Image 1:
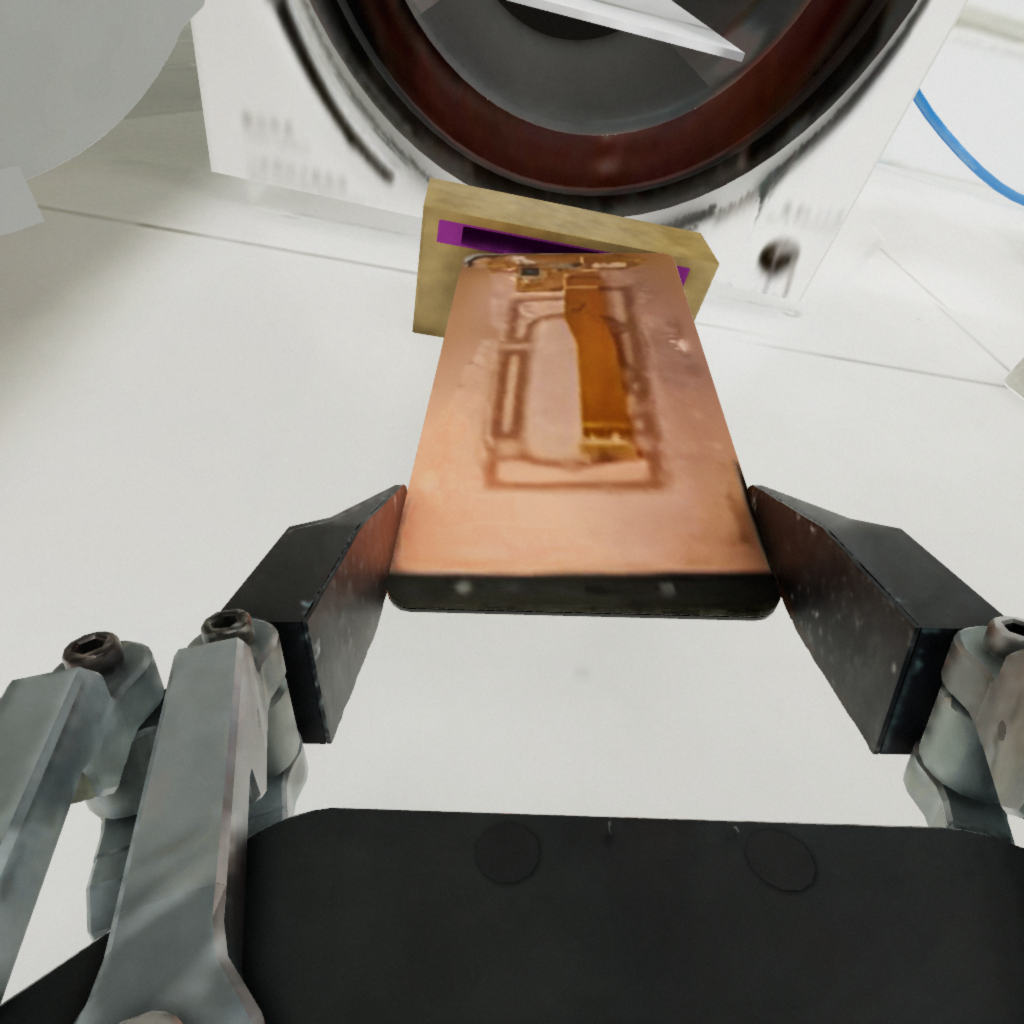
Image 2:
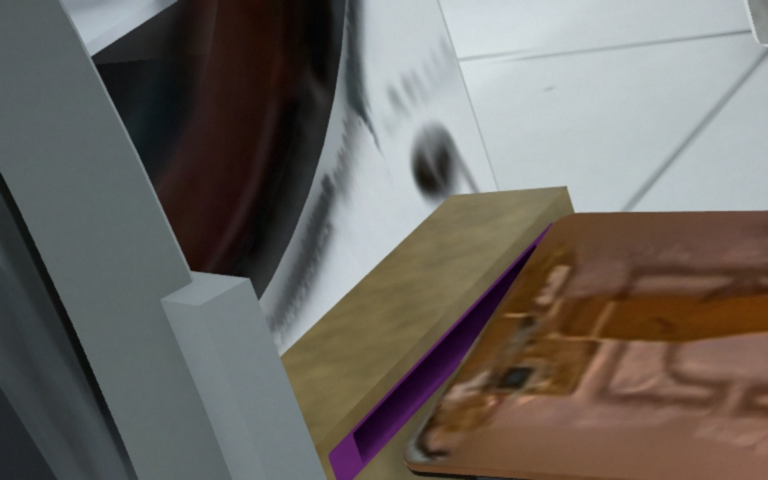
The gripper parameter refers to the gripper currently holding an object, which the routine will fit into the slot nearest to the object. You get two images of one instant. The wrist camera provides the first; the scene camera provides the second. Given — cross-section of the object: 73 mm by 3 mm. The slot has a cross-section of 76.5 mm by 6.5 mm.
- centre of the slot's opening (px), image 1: [566, 255]
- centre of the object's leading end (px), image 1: [567, 257]
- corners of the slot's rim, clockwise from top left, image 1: [463, 226], [668, 265], [661, 282], [460, 244]
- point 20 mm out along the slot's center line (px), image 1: [570, 279]
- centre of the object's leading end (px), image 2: [482, 337]
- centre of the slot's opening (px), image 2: [454, 347]
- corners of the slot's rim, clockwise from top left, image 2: [535, 243], [544, 270], [363, 464], [352, 434]
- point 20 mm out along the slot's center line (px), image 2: [541, 344]
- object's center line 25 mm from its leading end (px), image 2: [592, 340]
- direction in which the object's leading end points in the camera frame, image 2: [-0.80, 0.00, 0.61]
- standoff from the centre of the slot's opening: 7.9 mm
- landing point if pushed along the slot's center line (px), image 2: [448, 338]
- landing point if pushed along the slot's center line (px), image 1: [565, 248]
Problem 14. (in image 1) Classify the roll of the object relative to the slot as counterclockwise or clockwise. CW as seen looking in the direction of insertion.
counterclockwise
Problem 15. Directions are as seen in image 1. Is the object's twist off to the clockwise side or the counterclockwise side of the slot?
counterclockwise
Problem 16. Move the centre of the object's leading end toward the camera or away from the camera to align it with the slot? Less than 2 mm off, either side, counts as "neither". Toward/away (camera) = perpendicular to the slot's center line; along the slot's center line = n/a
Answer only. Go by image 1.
away
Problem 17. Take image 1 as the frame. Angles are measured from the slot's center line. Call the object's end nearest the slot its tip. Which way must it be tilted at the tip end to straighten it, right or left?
left
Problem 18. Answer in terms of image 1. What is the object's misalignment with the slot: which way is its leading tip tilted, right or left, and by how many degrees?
Right, 3.9 degrees
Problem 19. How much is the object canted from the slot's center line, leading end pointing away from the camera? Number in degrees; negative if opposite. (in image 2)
+2.4
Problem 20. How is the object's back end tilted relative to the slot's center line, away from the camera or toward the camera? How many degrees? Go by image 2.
2.4° toward
